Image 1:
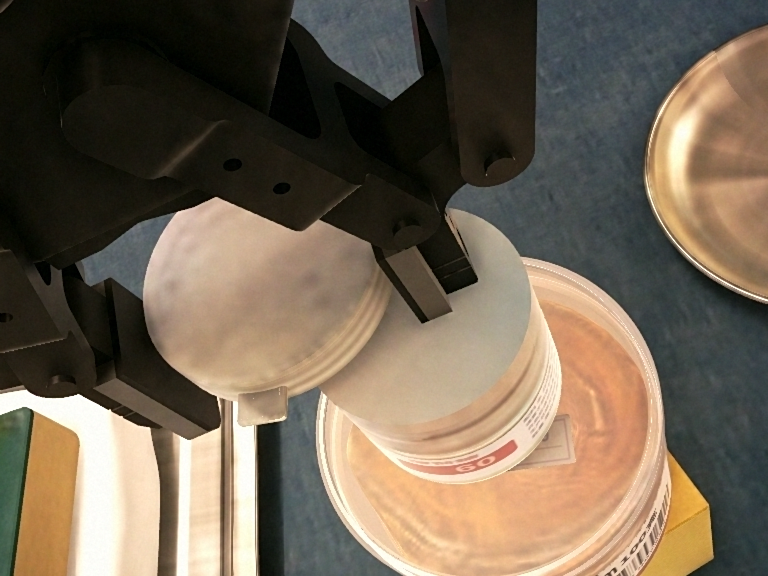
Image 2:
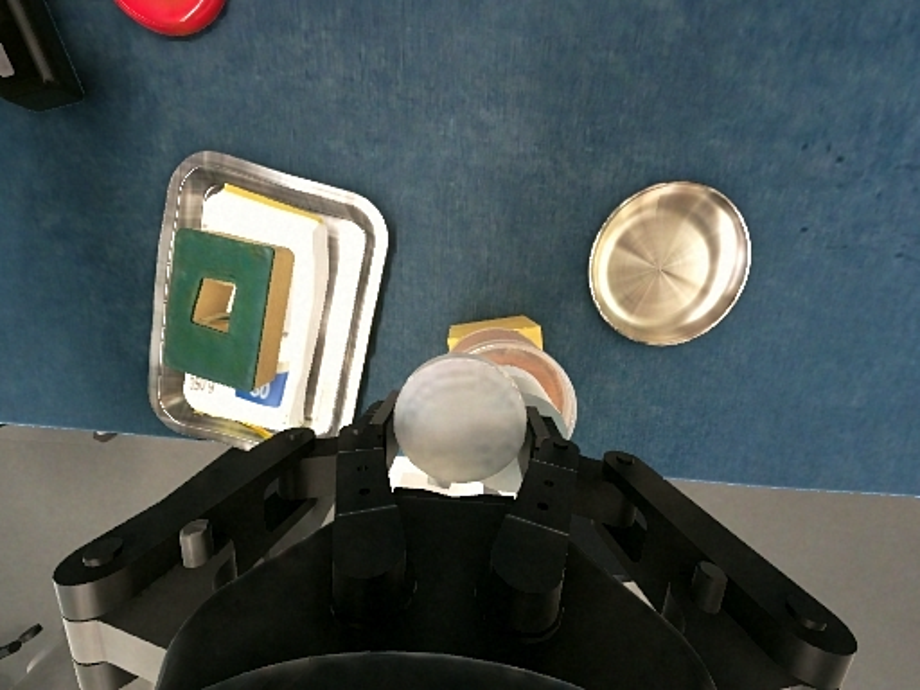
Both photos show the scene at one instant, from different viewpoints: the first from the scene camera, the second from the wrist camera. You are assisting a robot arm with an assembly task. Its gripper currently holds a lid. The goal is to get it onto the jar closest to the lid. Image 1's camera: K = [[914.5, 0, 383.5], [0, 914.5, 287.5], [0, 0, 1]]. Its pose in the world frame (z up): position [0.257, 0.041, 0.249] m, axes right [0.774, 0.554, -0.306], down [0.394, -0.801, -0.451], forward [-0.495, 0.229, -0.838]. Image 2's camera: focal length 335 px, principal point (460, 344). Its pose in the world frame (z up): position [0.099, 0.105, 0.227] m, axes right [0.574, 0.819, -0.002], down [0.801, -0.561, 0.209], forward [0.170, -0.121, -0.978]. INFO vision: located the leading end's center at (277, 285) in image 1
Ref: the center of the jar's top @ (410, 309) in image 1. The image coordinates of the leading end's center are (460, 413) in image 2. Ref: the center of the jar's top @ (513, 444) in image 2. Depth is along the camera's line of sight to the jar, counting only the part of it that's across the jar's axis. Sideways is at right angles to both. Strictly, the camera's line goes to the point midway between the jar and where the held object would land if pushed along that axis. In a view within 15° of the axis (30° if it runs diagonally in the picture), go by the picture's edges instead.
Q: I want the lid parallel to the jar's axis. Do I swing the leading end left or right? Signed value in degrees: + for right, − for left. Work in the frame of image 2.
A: -1
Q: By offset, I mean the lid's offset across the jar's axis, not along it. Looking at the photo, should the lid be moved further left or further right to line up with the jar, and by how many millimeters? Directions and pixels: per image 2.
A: Further right, 20.1 mm
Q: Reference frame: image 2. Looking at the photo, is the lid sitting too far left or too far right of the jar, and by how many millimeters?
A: Too far left, 20.1 mm
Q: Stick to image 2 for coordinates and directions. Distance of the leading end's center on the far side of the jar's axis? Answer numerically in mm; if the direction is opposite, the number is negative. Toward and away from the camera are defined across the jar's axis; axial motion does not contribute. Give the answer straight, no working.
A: -20.2
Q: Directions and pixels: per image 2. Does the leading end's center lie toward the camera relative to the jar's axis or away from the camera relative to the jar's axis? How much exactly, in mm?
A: toward, 20.2 mm
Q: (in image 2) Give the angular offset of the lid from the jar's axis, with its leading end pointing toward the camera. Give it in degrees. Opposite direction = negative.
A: -1
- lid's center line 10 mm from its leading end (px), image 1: (255, 263)
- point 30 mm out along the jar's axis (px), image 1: (361, 234)
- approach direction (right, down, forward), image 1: [0.31, 0.45, 0.84]
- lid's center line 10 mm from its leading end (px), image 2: (459, 423)
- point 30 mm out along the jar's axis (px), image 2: (527, 486)
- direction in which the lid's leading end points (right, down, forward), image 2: [0.03, -0.20, 0.98]
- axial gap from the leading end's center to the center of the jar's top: 4.4 mm
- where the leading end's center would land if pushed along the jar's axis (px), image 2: (460, 409)
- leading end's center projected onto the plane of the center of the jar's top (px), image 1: (285, 295)
